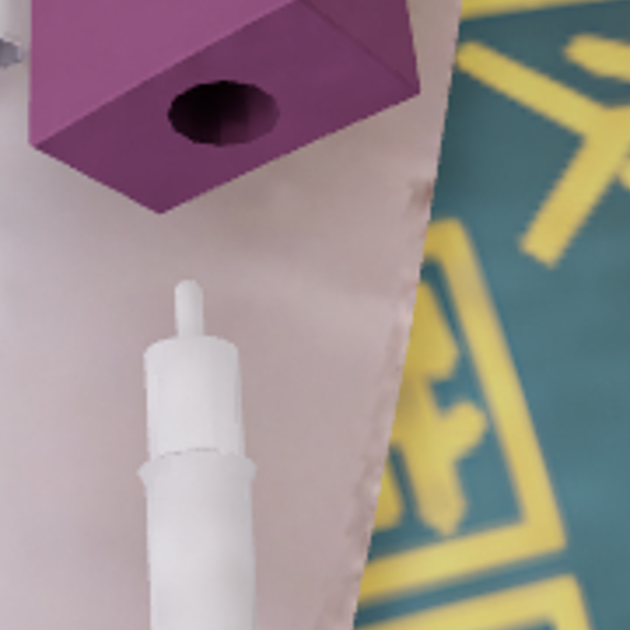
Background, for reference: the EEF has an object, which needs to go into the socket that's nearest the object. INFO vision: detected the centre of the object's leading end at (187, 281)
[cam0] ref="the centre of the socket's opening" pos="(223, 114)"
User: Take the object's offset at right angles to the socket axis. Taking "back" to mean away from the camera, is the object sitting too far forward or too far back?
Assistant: too far forward
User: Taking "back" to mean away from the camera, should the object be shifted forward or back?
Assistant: back
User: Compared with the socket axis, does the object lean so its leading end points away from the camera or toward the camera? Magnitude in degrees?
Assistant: 4.8° toward
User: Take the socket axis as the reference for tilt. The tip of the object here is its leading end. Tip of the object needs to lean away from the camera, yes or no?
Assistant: Yes
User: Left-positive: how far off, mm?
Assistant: 4.8 mm
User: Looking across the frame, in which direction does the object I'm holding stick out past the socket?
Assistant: To the left.
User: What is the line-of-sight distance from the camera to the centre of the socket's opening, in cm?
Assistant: 16.5 cm
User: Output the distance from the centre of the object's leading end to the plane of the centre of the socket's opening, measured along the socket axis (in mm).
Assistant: 24.4
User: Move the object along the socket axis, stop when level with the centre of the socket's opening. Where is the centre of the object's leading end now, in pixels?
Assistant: (179, 100)
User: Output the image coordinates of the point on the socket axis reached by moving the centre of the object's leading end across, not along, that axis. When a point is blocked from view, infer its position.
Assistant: (234, 293)
